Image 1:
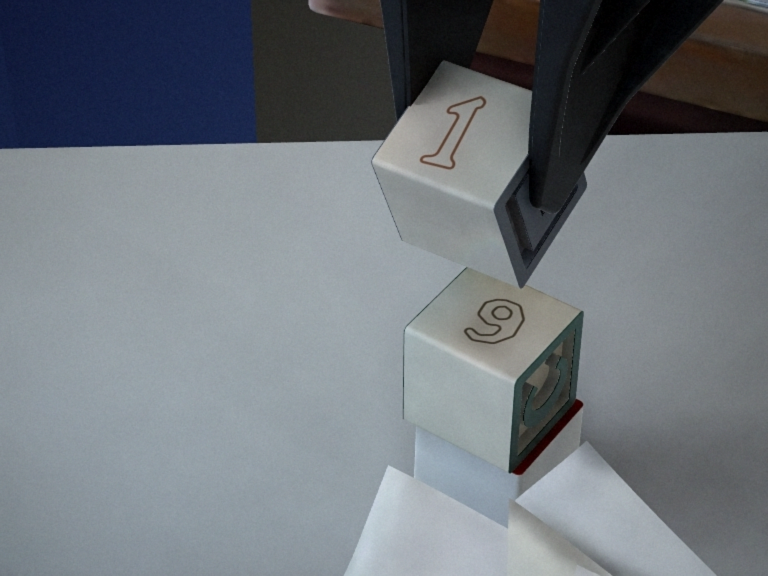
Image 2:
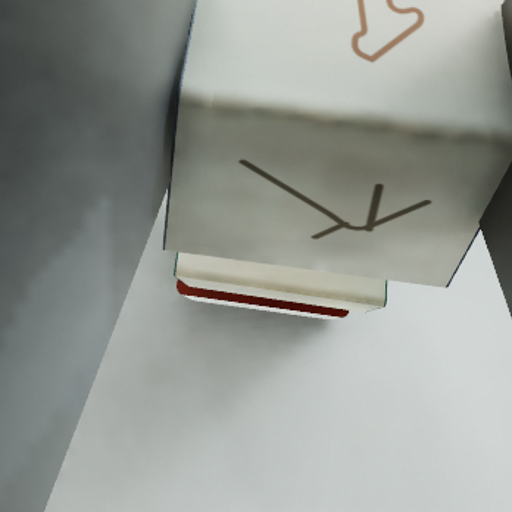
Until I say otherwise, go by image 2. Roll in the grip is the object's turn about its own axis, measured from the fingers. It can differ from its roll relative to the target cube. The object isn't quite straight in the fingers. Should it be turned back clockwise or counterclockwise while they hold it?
It should be turned back clockwise, 2 degrees.

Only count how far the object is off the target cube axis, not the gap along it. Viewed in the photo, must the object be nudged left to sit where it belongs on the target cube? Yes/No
Yes

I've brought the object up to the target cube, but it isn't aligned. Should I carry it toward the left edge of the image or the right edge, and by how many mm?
The left edge, 1.5 mm

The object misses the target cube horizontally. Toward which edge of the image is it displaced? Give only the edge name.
right

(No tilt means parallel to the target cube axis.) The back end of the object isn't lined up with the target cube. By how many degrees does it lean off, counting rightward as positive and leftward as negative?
+5°

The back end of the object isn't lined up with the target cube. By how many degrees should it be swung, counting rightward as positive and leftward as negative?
-5°

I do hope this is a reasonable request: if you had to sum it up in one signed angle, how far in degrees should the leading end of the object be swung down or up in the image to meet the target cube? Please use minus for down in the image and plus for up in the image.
+19°
